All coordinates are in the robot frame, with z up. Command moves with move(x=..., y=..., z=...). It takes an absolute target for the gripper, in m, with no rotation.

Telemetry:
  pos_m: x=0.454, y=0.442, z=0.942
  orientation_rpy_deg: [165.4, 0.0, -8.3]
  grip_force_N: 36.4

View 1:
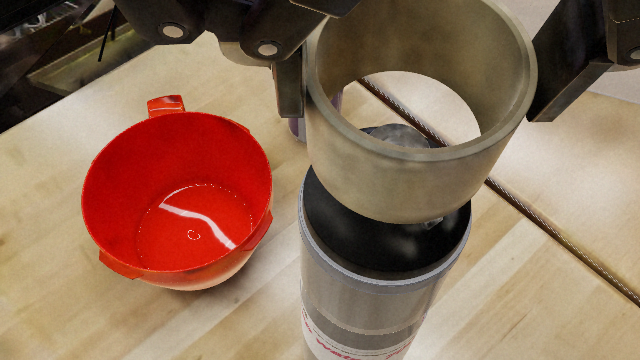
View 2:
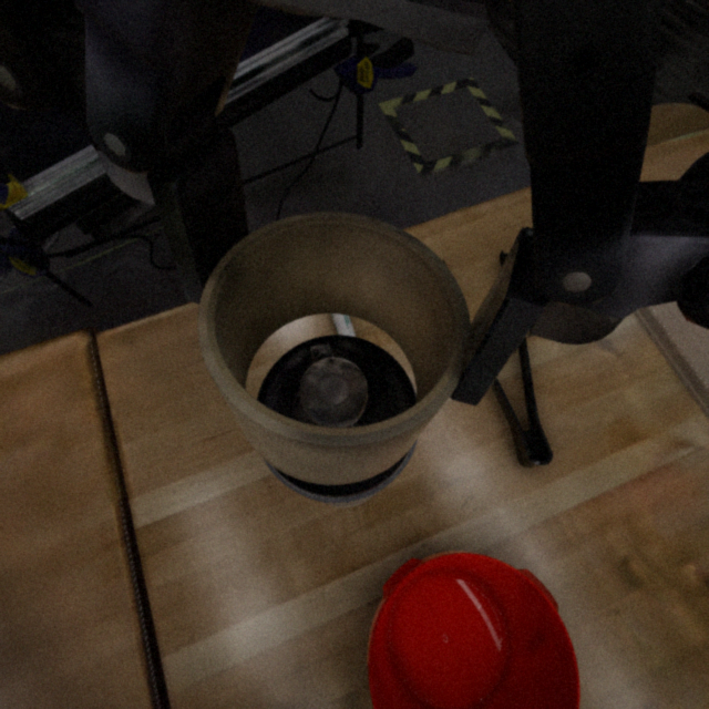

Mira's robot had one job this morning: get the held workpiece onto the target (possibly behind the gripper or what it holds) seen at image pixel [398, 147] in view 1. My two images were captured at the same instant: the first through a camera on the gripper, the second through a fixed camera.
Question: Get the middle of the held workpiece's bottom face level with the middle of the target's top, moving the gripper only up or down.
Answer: move(x=0.454, y=0.442, z=0.937)
